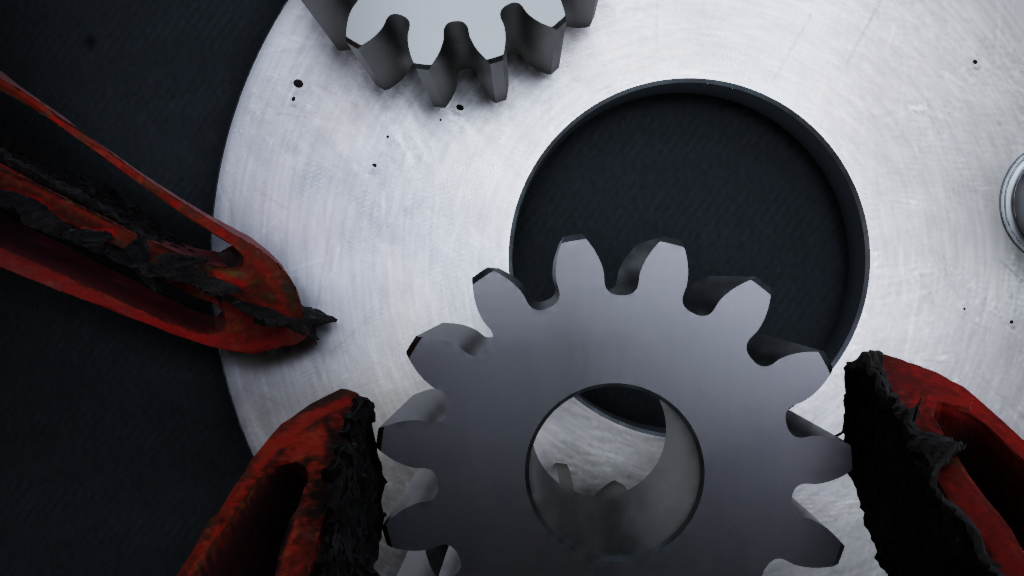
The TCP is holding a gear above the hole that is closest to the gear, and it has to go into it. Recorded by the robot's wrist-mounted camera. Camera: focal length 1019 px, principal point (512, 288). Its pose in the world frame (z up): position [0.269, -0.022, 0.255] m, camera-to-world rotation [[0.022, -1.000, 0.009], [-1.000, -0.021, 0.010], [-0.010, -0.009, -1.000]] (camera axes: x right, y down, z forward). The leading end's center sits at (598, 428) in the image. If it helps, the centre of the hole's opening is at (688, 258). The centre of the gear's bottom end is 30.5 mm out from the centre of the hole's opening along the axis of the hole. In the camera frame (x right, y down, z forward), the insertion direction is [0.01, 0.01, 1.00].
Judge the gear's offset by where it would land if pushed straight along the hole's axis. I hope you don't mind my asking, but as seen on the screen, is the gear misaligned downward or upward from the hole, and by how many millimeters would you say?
Downward, 20.4 mm
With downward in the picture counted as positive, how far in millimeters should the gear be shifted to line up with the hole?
-20.4 mm
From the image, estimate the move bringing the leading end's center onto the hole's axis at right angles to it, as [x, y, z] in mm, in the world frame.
[20.7, -14.7, 0.0]
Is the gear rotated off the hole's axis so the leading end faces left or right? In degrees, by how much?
right, 1°
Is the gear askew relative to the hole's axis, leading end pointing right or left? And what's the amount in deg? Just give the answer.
right, 1°
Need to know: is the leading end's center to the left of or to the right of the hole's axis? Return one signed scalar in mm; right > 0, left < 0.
-15.2
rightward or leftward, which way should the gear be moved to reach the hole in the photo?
rightward
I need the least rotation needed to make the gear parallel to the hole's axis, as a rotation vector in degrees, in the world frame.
[1, 1, 0]
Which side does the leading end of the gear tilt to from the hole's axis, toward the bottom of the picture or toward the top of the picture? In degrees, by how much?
up, 1°
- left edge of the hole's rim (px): (510, 258)
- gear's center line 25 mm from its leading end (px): (614, 472)
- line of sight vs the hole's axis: 10°
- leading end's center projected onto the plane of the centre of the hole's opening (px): (582, 401)
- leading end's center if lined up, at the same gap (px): (732, 247)
